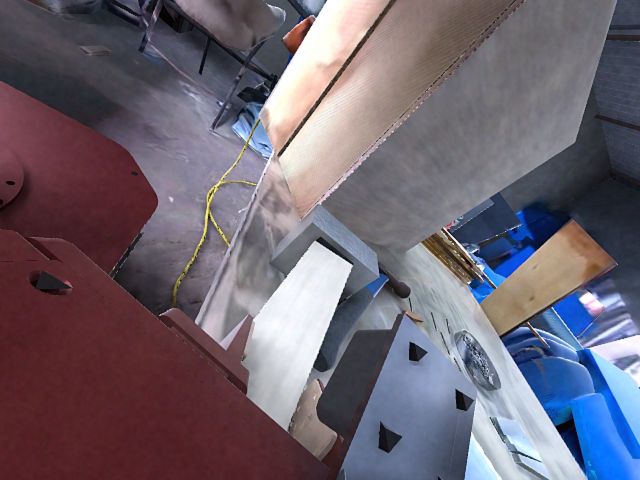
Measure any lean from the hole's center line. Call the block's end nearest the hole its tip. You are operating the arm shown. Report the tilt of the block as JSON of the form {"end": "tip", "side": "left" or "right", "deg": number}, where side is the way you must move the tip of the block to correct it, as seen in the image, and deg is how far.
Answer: {"end": "tip", "side": "left", "deg": 13}

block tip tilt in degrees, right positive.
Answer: 13

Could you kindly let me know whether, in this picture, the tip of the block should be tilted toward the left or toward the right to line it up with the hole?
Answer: The tip should be tilted toward the left.

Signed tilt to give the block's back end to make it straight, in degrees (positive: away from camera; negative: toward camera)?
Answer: +4°

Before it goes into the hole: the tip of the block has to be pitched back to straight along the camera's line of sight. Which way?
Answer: Toward the lens

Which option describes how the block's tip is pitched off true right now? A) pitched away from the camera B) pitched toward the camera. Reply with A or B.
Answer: A

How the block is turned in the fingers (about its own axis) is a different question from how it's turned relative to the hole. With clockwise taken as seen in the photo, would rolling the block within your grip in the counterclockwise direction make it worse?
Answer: Yes

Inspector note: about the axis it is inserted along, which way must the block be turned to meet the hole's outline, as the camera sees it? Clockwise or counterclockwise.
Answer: clockwise

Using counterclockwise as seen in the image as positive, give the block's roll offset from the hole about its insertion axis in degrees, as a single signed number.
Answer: 15

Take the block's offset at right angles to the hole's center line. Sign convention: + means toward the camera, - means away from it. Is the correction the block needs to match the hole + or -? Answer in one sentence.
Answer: The correction is -.

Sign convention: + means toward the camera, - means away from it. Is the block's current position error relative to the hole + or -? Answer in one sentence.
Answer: The error is +.
